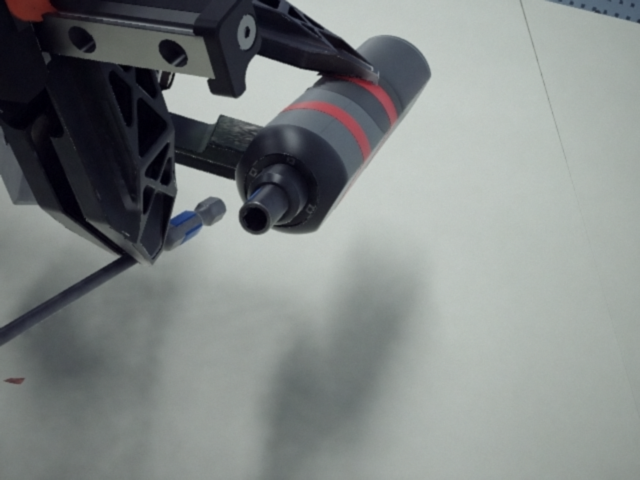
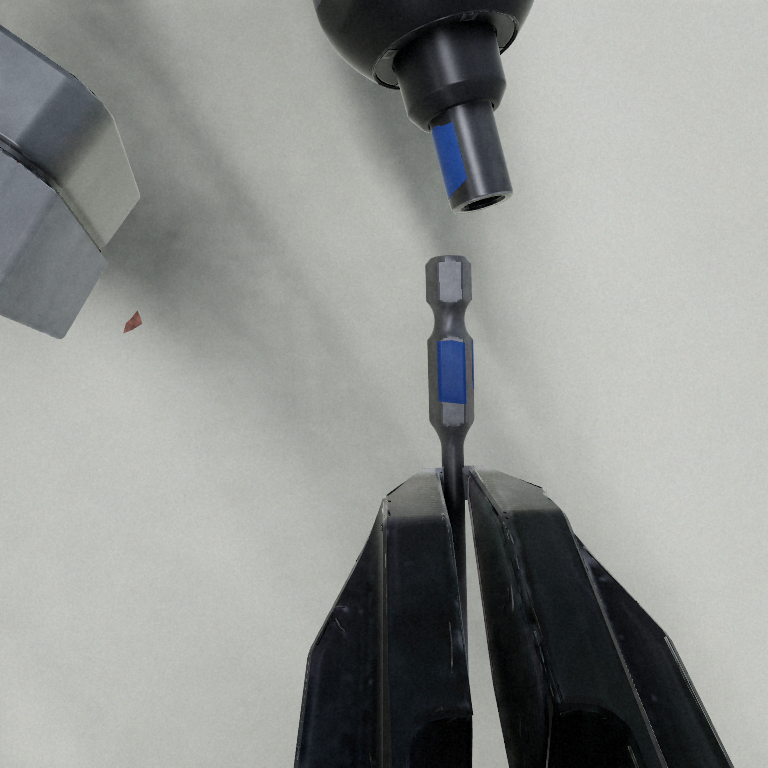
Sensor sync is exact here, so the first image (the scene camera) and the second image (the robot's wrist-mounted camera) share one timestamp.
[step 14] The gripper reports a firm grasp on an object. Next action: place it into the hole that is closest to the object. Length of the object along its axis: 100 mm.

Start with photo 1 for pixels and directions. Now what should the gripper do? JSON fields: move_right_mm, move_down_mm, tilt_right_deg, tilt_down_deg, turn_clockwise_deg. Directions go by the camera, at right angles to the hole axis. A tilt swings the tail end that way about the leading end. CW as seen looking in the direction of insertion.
{"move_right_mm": 8.1, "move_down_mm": 5.7, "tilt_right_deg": 13, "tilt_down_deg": -2, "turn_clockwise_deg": 0}
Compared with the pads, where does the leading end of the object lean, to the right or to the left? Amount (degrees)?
right, 1°
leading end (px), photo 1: (218, 206)
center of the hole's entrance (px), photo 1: (254, 219)
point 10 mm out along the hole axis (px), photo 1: (242, 231)
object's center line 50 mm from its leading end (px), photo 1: (103, 275)
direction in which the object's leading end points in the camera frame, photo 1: [0.48, -0.36, 0.80]
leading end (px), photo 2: (447, 257)
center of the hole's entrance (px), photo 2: (482, 203)
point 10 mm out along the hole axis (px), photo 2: (497, 263)
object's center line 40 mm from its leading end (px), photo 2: (454, 511)
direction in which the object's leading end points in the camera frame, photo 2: [-0.03, -1.00, -0.08]
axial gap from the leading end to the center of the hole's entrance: 7.5 mm
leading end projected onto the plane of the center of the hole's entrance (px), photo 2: (435, 209)
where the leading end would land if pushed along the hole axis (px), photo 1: (227, 197)
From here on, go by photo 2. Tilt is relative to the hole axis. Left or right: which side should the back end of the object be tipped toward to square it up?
Right
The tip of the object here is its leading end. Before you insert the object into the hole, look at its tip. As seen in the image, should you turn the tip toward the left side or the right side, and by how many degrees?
The left side, 13 degrees
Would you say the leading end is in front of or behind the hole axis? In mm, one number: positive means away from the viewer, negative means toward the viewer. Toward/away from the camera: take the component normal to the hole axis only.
-6.7
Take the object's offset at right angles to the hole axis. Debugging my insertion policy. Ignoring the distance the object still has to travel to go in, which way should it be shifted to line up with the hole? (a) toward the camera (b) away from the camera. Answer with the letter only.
b
